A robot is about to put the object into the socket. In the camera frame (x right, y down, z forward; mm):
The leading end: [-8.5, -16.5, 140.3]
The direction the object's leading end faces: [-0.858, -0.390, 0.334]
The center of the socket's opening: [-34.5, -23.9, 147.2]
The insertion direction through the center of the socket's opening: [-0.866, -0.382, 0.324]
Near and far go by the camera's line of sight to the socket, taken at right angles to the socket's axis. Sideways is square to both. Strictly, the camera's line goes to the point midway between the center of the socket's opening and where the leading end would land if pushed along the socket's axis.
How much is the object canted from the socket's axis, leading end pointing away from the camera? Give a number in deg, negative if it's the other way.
1

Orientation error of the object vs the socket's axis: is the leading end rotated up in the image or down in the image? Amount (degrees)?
up, 1 degree

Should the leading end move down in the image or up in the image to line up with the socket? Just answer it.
down

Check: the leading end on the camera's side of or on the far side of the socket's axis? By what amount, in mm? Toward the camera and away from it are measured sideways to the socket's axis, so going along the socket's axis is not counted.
far side, 2.5 mm
